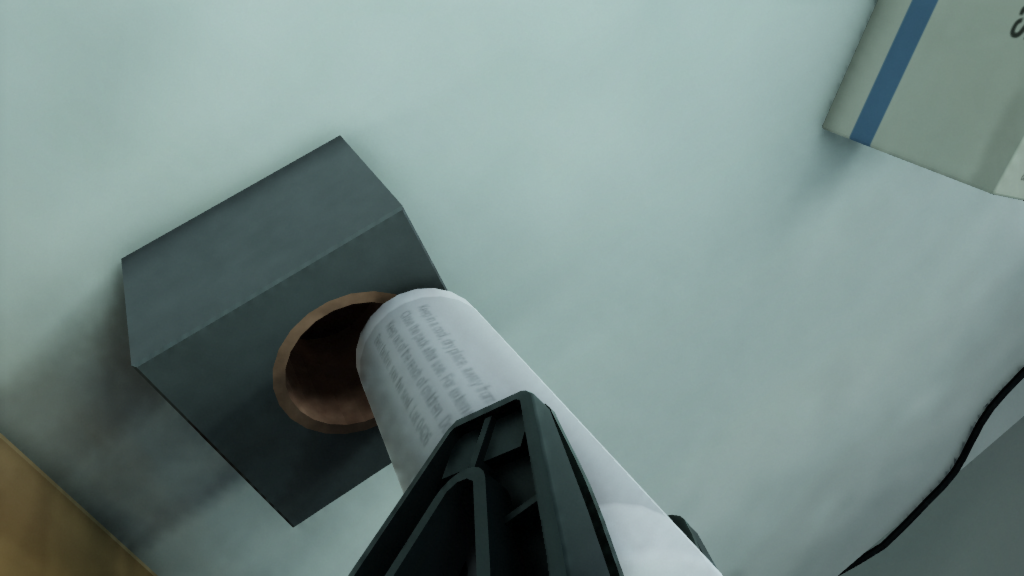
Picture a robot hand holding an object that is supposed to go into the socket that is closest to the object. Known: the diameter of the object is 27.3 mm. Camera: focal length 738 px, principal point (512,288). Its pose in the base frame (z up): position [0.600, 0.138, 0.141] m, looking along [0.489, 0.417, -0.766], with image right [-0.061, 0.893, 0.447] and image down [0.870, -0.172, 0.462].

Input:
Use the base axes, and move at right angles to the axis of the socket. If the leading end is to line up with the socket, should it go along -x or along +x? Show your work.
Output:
Move right ≈ -12.7 mm, along [-0.40, 0.92, 0.00]
Move to the far side ≈ -0.3 mm, along [0.92, 0.40, 0.00]
x: -12.7 × -0.4 + -0.3 × 0.92 = 4.8 mm
Final answer: +x
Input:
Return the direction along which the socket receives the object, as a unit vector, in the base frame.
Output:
[0.00, 0.00, -1.00]
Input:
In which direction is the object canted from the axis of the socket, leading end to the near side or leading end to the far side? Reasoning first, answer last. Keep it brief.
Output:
If it were straight, the object would be seen about 39° from end-on
It's seen about 25° from end-on
Its tail end leans 39 - 25 = 14° to the near side, so its leading end points to the far side
Final answer: far side
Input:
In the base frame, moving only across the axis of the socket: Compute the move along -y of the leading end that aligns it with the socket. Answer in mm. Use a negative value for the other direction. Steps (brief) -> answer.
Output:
Move right ≈ -12.7 mm, along [-0.40, 0.92, 0.00]
Move to the far side ≈ -0.3 mm, along [0.92, 0.40, 0.00]
y: -12.7 × 0.92 + -0.3 × 0.4 = -11.8 mm
Final answer: 11.8
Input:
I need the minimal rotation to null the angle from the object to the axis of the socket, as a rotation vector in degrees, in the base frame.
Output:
[-7, 12, 0]
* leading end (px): (421,348)
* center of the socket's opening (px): (359,365)
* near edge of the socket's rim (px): (326,314)
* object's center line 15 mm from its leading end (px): (439,377)
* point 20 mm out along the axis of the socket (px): (389,423)
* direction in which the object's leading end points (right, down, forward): [-0.34, -0.29, 0.90]
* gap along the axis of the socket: 5.2 mm
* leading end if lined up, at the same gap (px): (366,379)
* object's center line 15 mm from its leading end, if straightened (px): (448,389)
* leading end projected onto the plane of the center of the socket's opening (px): (412,335)
